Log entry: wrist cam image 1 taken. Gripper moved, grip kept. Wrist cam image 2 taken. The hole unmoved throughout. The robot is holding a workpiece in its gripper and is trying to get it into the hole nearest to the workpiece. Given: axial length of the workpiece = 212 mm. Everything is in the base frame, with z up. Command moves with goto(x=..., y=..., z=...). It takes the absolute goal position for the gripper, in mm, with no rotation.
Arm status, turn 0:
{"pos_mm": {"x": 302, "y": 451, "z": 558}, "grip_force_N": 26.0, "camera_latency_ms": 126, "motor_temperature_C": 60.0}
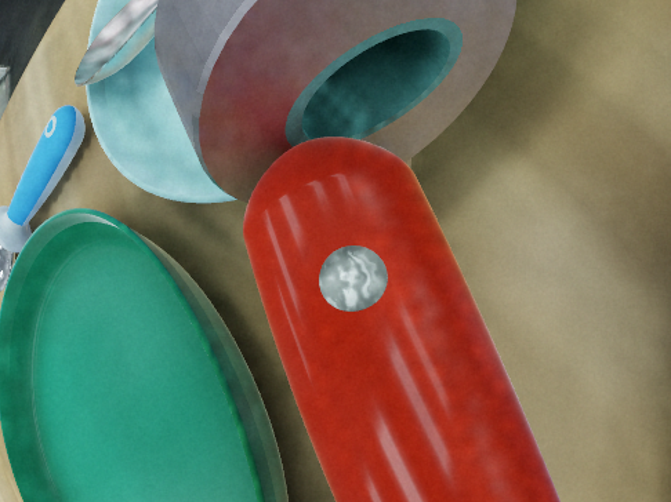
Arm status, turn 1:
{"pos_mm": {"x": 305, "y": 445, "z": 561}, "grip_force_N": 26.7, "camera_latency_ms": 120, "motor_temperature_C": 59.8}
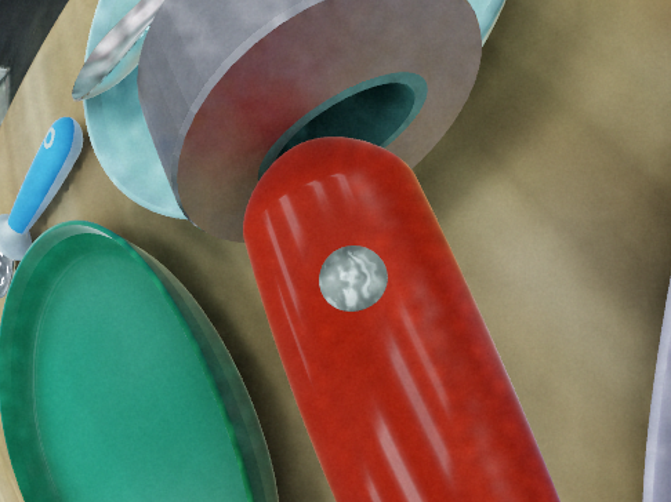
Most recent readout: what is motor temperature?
59.8 C

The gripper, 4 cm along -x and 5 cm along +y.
goto(x=265, y=495, z=561)

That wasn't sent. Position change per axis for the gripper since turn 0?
{"x": 3, "y": -6, "z": 3}
